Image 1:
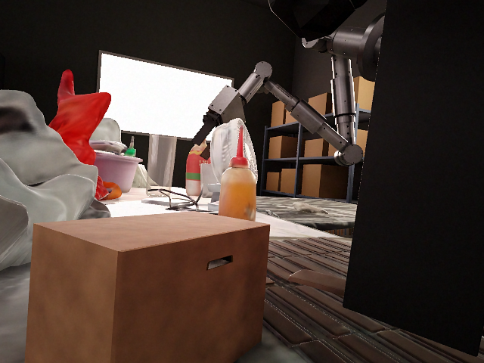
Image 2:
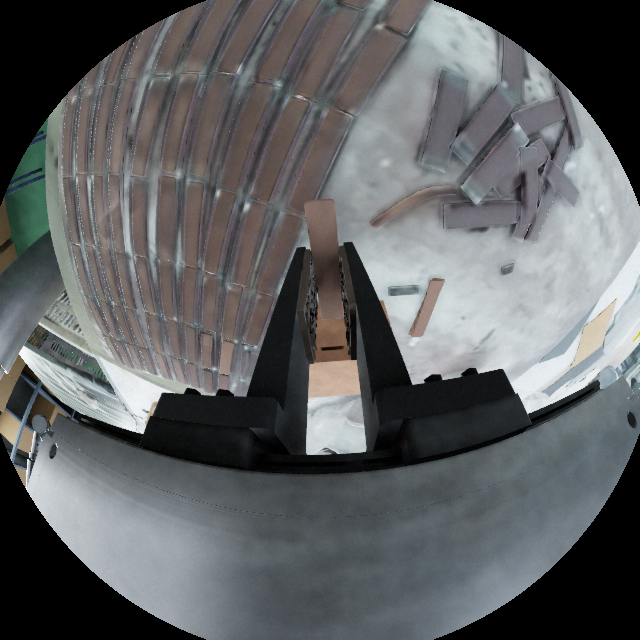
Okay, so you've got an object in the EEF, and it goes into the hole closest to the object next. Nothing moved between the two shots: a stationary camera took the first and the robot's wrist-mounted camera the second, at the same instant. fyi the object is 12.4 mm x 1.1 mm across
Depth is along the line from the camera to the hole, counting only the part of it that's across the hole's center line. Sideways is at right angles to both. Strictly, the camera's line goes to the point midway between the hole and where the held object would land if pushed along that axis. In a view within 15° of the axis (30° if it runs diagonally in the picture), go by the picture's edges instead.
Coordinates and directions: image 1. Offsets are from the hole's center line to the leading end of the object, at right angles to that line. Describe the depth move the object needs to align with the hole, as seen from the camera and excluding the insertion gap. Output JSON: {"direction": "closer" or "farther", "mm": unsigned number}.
{"direction": "farther", "mm": 3.5}
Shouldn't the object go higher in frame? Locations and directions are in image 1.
No
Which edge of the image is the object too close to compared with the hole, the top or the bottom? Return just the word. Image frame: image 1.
top
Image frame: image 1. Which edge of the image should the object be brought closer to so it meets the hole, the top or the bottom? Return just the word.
bottom
